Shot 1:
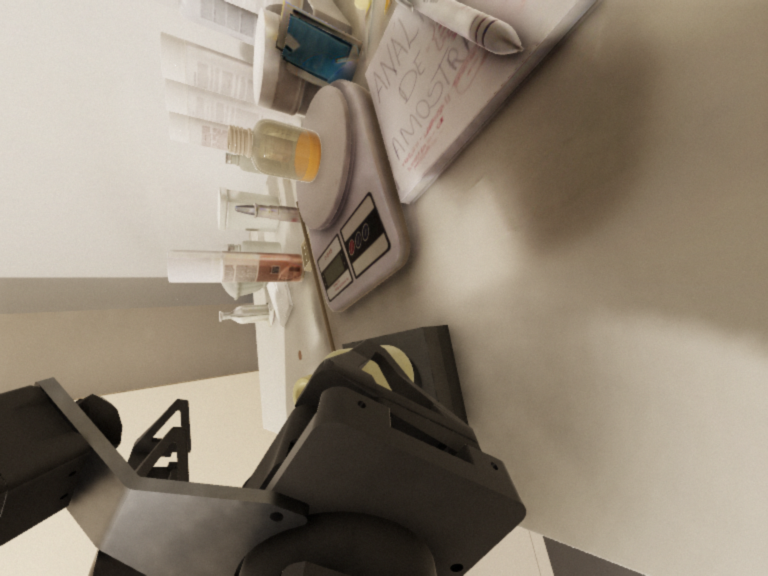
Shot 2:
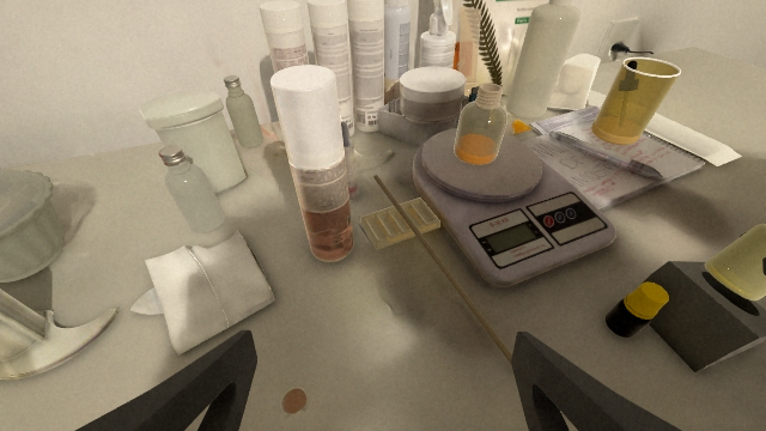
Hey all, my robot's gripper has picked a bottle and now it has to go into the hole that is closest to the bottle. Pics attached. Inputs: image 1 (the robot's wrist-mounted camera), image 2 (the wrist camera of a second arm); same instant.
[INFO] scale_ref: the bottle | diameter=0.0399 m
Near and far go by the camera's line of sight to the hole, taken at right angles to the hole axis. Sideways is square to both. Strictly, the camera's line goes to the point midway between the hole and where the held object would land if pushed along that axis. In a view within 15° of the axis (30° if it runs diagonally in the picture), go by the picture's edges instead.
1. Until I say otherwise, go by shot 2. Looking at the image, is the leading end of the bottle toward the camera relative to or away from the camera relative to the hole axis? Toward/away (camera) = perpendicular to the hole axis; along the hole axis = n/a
Away
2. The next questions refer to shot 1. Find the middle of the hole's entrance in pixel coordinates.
[393, 383]
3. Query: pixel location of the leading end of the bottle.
[389, 374]
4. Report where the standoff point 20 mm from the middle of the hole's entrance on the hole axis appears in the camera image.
[376, 389]
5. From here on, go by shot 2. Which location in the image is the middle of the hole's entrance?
[729, 292]
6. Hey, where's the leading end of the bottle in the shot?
[728, 282]
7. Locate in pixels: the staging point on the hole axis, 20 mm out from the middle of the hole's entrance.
[754, 277]
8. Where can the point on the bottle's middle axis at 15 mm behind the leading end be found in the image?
[745, 270]
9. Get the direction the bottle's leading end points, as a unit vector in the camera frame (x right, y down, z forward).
[-0.38, 0.75, 0.55]
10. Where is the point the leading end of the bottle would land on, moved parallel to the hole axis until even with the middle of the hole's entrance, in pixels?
[722, 285]
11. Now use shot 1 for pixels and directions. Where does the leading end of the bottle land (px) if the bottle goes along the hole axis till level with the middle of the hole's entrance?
[393, 373]
